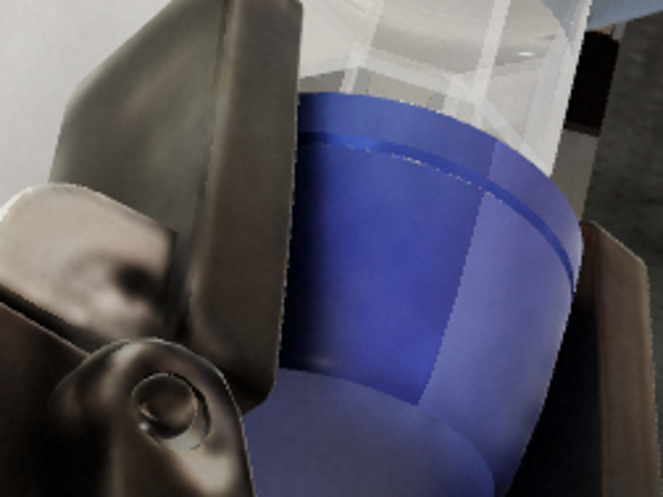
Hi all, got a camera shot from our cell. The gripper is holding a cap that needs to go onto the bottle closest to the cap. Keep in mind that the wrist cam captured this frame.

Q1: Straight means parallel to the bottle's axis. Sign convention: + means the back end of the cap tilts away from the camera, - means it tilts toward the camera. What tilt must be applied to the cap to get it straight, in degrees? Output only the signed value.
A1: +3
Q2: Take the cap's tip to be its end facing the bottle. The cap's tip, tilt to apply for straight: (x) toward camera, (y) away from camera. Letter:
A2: x
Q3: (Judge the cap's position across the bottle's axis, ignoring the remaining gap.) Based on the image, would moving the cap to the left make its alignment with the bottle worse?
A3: No
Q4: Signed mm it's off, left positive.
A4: -0.6 mm
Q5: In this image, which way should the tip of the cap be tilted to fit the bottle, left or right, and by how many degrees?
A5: Right, 2 degrees
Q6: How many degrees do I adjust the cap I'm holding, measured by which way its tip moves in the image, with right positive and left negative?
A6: 2°
